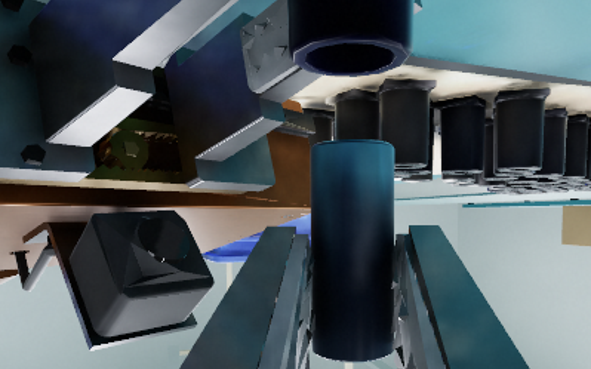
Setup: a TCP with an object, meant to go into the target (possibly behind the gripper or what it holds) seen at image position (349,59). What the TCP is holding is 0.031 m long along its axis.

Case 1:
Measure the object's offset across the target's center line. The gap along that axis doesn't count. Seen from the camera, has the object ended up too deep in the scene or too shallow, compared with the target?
Too shallow

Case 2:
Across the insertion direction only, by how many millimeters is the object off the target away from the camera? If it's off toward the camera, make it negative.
-3.5 mm

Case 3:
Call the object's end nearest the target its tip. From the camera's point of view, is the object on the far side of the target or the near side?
The near side
